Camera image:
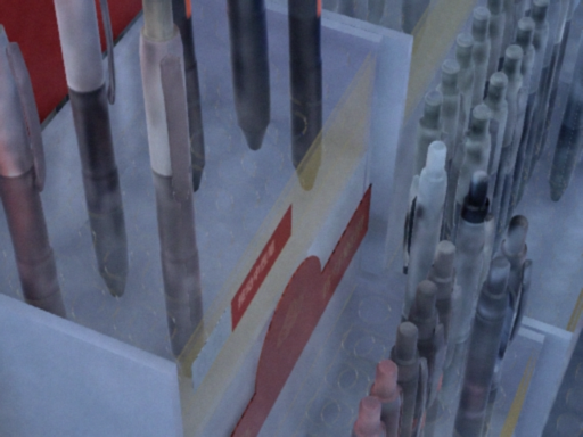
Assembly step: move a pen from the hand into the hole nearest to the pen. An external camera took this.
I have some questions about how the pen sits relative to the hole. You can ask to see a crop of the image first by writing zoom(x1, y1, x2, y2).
zoom(190, 60, 330, 200)
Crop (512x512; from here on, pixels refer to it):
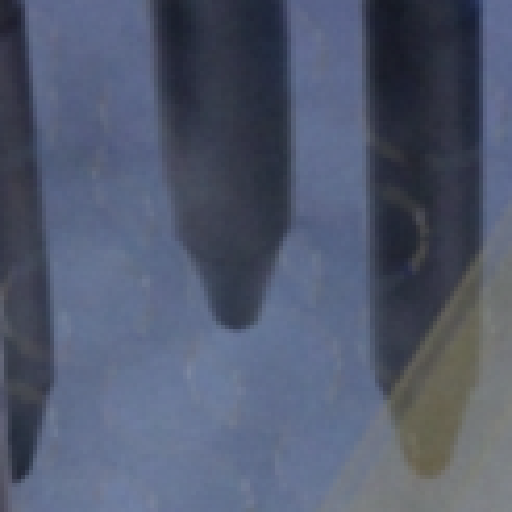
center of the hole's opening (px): (265, 361)
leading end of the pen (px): (237, 320)
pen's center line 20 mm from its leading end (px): (227, 158)
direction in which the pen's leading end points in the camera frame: [0.02, 0.59, 0.81]
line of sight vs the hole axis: 44°
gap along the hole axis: 4.0 mm
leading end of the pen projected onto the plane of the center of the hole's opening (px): (237, 354)

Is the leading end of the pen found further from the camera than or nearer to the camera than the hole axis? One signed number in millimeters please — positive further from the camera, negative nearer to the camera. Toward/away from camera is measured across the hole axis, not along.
0.7

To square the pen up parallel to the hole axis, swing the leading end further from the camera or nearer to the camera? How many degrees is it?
5° nearer

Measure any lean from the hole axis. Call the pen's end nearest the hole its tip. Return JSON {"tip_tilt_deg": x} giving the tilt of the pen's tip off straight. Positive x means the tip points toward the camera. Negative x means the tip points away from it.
{"tip_tilt_deg": -5}

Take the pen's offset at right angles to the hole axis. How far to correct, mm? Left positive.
-2.4 mm

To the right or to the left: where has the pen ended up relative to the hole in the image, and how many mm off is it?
To the left, 2.4 mm
